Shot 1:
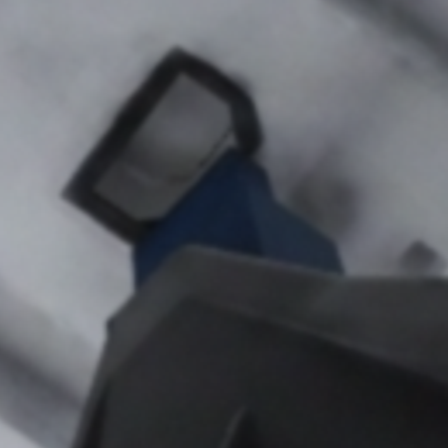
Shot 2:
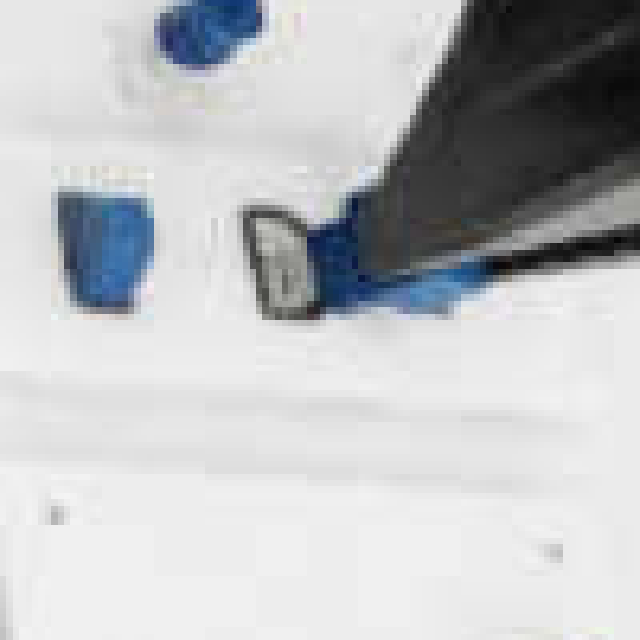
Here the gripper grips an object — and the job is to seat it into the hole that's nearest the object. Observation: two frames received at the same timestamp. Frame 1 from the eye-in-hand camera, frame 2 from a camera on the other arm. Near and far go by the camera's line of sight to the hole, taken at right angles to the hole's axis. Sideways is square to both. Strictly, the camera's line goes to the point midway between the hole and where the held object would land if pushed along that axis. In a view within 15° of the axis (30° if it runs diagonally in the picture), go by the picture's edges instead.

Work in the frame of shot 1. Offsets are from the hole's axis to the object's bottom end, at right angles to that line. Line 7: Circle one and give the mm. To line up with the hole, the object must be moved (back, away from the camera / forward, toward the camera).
Forward, toward the camera, 4.7 mm
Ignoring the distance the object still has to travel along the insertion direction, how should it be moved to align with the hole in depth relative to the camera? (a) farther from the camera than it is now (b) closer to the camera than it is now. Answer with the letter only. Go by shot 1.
b
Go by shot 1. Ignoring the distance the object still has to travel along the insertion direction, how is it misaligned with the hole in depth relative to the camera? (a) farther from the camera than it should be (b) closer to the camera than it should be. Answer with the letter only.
a
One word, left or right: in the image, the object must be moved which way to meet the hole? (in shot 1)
left
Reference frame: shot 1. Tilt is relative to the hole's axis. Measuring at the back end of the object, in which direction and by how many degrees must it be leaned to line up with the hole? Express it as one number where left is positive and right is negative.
+13°
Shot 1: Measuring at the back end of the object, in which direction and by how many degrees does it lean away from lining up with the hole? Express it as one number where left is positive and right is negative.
-13°
